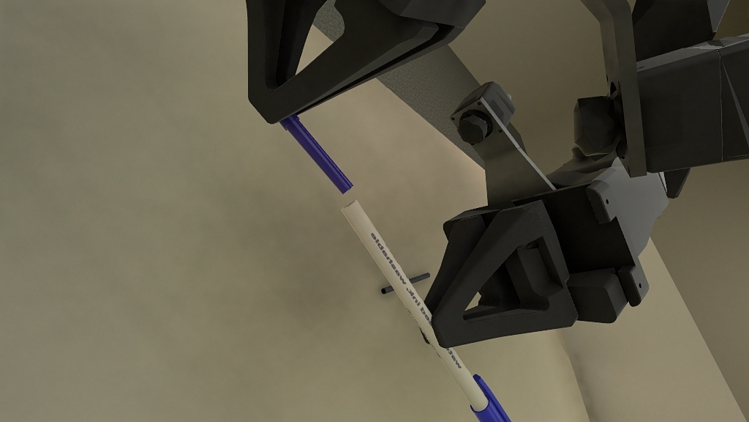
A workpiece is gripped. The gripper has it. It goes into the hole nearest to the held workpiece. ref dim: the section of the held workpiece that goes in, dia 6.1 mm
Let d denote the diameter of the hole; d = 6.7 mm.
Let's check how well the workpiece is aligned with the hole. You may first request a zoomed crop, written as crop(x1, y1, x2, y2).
crop(270, 100, 390, 220)
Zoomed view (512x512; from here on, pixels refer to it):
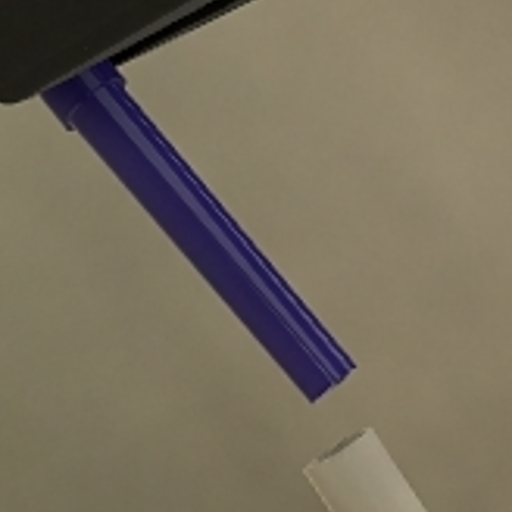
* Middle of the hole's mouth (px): (337, 448)
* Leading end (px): (334, 385)
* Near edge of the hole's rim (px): (338, 451)
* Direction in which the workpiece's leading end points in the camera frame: [0.65, 0.76, 0.05]
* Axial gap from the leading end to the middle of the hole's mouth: 5.7 mm
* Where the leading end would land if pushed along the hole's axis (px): (365, 432)
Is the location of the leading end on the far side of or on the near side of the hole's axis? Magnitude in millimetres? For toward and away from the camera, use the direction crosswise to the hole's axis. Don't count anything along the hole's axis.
Can't tell exactly from this view: probably between 10.0 mm to the near side and 4.0 mm to the far side. I'd look again from closer, or from another side.
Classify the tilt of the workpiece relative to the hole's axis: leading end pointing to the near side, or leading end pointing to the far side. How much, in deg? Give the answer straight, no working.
Near side, 6°
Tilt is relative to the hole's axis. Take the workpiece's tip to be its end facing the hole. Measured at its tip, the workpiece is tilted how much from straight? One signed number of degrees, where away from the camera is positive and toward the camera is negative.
-6°
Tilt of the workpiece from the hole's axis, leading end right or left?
Right
